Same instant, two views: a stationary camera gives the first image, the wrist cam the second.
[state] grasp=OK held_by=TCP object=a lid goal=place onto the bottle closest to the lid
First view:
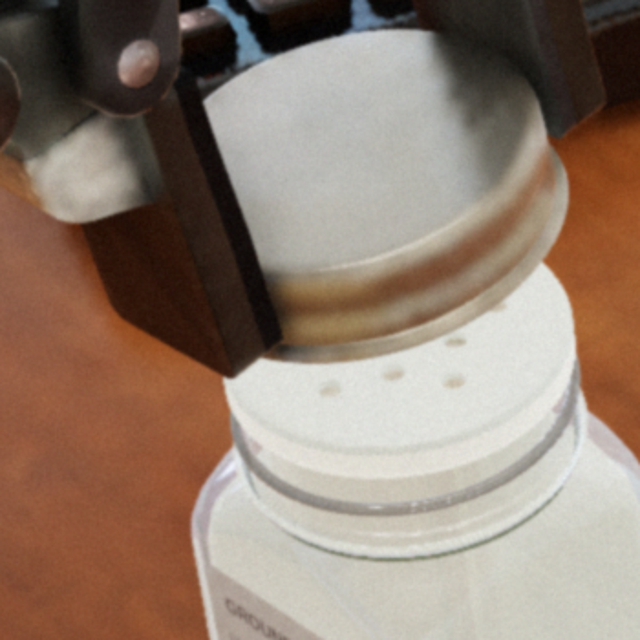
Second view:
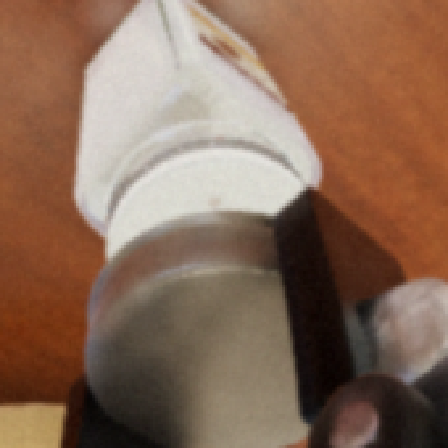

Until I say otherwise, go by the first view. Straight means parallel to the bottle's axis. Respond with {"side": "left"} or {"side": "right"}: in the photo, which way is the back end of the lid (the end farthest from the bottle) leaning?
{"side": "left"}
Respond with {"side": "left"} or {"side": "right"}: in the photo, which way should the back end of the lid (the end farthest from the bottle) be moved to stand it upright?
{"side": "right"}
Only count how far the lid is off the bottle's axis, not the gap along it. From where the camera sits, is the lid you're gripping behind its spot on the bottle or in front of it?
In front
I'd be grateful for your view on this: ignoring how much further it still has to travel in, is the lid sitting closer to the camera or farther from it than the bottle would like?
closer
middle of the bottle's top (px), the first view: (395, 329)
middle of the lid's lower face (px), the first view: (369, 231)
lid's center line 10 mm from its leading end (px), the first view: (347, 160)
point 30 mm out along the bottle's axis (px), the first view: (364, 115)
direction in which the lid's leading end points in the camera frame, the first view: [0.18, 0.74, 0.65]
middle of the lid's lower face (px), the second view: (224, 323)
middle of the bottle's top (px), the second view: (217, 258)
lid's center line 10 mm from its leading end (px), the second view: (226, 368)
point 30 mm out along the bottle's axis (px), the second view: (246, 380)
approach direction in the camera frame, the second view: [-0.09, -0.54, 0.84]
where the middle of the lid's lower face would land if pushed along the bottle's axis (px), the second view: (212, 266)
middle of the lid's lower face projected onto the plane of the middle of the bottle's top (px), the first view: (385, 340)
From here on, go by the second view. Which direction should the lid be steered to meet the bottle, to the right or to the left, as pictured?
It should be steered to the right.
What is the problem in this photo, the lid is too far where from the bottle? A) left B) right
A
